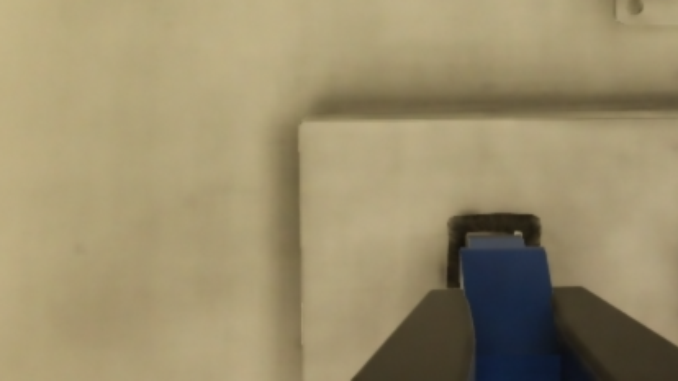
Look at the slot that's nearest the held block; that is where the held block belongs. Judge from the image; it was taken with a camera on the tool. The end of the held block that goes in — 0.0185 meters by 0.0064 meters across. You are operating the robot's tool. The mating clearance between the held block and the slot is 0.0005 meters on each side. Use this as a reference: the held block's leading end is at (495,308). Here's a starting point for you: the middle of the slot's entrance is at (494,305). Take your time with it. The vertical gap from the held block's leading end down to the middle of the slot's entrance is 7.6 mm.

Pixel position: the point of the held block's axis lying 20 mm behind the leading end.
(510,375)

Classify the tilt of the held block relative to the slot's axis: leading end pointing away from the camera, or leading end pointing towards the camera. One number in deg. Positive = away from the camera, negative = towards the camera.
-3

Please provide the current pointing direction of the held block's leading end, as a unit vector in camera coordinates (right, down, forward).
[-0.01, -0.13, 0.99]

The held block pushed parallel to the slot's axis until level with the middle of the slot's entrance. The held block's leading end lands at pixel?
(490,291)

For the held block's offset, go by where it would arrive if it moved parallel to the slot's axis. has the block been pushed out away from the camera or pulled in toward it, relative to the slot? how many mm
pulled in toward the camera, 1.9 mm

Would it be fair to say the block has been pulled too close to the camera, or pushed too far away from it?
pulled

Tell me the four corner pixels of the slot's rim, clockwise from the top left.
(464,231), (523,231), (523,378), (465,379)
